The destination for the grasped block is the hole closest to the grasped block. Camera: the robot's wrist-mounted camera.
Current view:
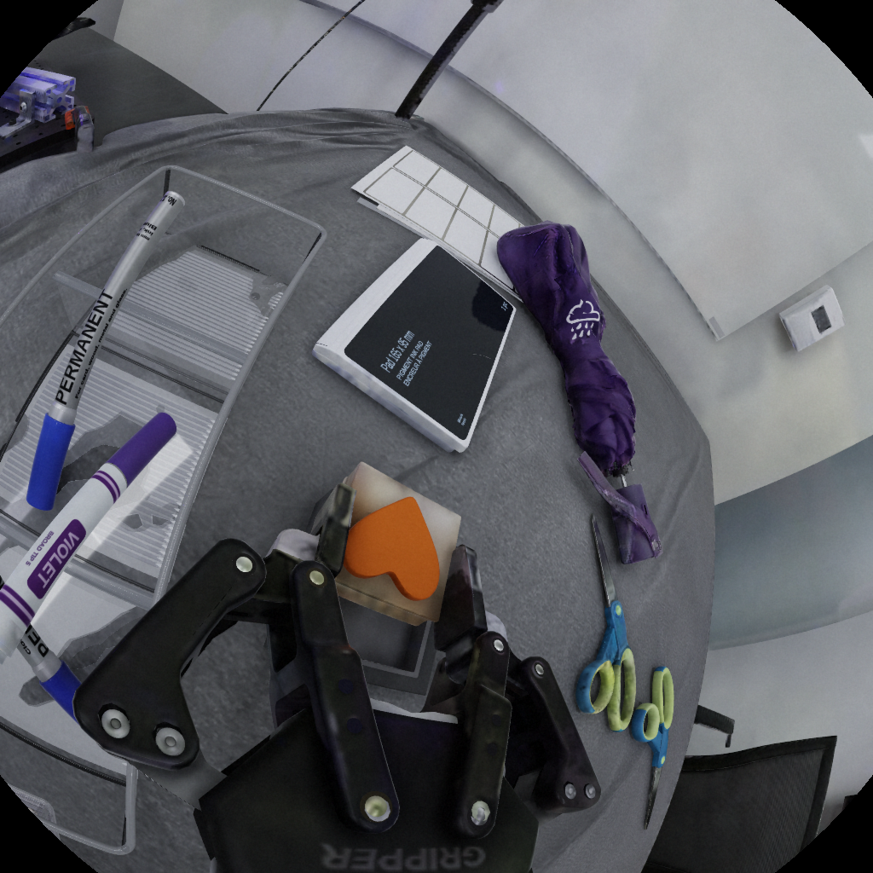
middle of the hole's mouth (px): (380, 611)
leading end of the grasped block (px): (378, 552)
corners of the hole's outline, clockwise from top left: (346, 543), (436, 580), (414, 672), (313, 644)
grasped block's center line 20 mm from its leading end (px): (402, 540)
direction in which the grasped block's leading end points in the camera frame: [-0.56, 0.47, 0.68]
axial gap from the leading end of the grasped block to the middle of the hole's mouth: 26.1 mm
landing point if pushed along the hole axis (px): (355, 559)
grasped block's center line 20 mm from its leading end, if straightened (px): (400, 545)

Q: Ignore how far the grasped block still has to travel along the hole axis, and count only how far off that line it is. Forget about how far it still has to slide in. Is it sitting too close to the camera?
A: Yes

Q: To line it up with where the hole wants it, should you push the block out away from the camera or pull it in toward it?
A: Push out

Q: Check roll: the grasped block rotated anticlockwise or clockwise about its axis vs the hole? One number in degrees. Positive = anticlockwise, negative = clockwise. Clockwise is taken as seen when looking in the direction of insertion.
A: -3

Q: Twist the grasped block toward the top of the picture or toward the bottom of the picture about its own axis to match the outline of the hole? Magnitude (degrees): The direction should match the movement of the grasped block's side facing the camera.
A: down, 3°
